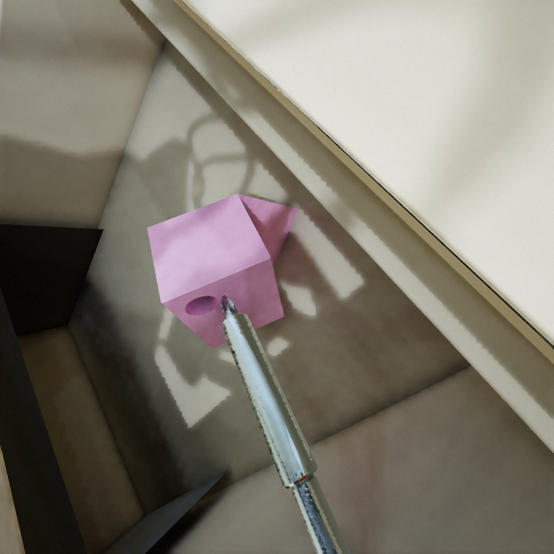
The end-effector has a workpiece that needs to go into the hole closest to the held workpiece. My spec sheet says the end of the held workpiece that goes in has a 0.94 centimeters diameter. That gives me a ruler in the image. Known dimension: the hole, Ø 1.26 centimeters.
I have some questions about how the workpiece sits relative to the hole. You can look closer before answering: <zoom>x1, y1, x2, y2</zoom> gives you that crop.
<zoom>140, 210, 320, 390</zoom>
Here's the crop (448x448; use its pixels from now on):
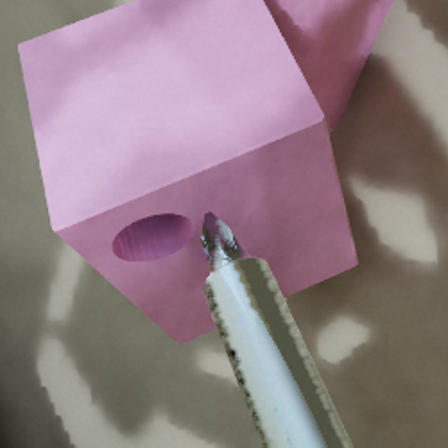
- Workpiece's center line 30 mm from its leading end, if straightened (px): (278, 410)
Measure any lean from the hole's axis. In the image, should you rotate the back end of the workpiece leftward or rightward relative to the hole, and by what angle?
Leftward, 3°
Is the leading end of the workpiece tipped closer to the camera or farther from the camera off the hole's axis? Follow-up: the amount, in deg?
Farther, 1°
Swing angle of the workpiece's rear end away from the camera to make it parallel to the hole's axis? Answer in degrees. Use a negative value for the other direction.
1
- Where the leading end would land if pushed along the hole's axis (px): (201, 193)
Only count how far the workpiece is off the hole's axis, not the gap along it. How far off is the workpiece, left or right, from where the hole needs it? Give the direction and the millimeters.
8.6 mm right
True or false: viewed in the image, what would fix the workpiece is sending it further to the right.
False
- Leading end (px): (208, 213)
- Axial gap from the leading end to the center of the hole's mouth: 3.9 mm
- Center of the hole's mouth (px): (154, 238)
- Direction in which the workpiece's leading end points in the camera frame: [-0.44, -0.72, 0.53]
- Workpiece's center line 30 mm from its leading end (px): (289, 404)
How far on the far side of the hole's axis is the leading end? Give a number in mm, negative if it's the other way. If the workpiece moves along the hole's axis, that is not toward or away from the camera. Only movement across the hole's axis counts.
-8.0
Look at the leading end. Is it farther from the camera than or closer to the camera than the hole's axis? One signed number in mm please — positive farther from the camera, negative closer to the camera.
-8.0
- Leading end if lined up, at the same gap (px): (160, 259)
